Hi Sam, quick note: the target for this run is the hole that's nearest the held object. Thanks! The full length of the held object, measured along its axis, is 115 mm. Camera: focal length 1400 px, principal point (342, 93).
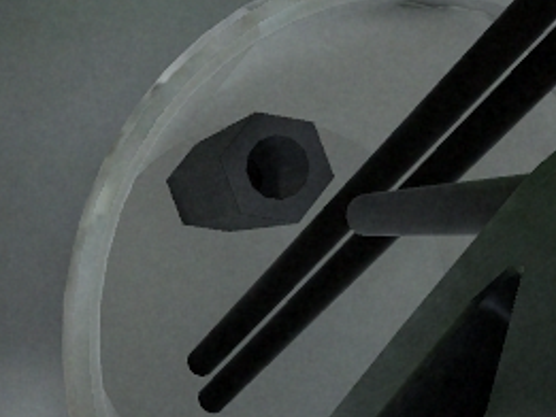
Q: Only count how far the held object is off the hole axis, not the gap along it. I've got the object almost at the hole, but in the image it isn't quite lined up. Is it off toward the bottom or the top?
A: bottom
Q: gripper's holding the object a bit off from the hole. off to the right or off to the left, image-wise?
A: to the right
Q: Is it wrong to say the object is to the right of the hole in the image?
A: No
